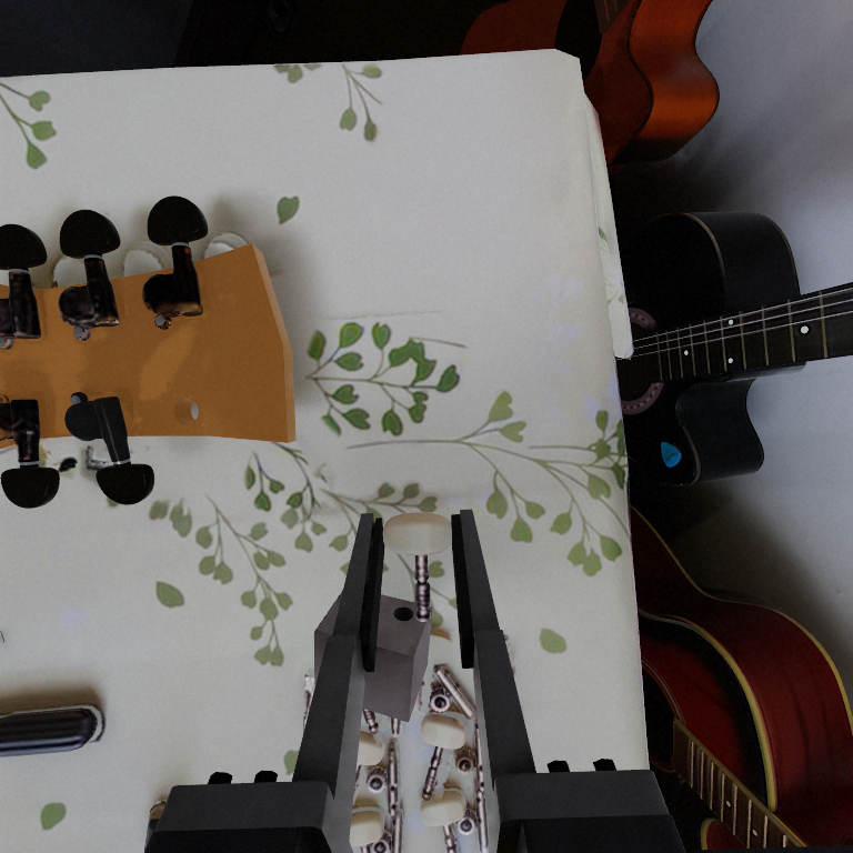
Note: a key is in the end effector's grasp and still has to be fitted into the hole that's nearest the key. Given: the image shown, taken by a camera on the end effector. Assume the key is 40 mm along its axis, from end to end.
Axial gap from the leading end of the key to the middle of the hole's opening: 3.7 mm
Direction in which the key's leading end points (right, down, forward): [0.04, 0.97, 0.25]
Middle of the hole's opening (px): (403, 613)
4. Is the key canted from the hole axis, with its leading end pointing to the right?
Yes
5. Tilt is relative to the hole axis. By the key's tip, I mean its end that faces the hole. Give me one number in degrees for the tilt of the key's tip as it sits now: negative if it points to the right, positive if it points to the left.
-6°
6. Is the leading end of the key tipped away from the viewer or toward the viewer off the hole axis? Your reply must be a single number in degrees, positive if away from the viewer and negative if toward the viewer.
-4
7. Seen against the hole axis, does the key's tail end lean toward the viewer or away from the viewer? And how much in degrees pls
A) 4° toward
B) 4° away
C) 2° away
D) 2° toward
B
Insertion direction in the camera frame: [-0.07, 0.95, 0.31]
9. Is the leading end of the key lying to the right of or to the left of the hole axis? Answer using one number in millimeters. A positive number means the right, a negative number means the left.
7.2
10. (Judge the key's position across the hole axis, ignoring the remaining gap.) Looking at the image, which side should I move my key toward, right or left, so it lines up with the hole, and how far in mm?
Left, 7.2 mm
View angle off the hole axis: 49°
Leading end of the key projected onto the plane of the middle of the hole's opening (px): (422, 625)
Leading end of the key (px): (423, 617)
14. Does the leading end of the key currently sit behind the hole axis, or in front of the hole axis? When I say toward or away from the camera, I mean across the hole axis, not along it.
In front
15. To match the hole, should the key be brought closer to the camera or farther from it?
Farther
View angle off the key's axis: 53°
